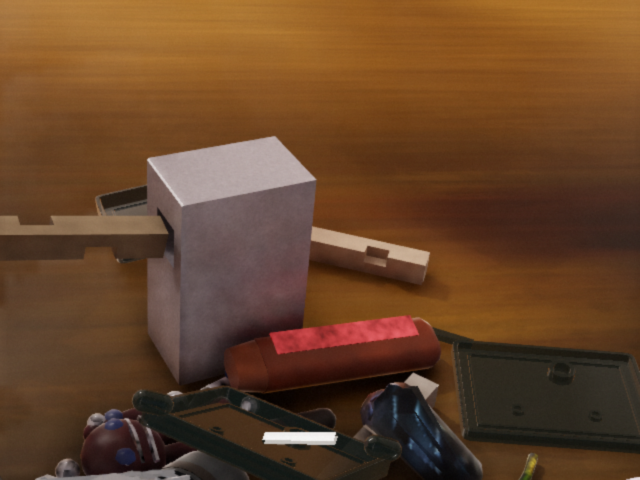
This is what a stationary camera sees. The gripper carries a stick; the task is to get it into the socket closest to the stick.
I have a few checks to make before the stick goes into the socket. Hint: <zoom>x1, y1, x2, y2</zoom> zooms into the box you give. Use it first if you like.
<zoom>40, 140, 240, 340</zoom>
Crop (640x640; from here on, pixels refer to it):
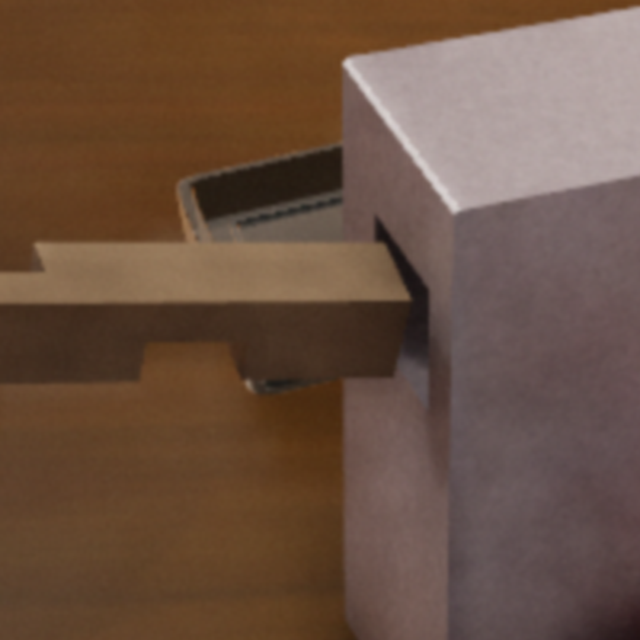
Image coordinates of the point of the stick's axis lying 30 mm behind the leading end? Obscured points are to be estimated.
(67, 312)
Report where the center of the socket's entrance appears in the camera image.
(401, 311)
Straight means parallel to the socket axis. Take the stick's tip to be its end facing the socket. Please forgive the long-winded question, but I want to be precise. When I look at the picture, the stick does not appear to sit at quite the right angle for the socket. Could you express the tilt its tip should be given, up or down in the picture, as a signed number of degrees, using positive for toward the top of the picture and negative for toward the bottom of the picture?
+11°
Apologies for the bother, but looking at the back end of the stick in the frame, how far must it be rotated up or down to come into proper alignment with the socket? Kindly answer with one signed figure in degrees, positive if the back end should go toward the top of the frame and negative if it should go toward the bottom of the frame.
-11°
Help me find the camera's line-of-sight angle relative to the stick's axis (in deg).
71°
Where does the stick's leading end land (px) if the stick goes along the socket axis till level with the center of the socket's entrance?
(410, 305)
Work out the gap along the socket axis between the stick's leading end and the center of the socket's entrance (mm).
2 mm
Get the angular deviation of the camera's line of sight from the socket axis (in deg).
73°
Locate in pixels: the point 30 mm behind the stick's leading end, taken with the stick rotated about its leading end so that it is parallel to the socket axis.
(71, 375)
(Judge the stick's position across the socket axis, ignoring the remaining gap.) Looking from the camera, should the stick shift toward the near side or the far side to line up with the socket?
Far side
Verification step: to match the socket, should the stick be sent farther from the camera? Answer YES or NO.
YES
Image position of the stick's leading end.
(389, 310)
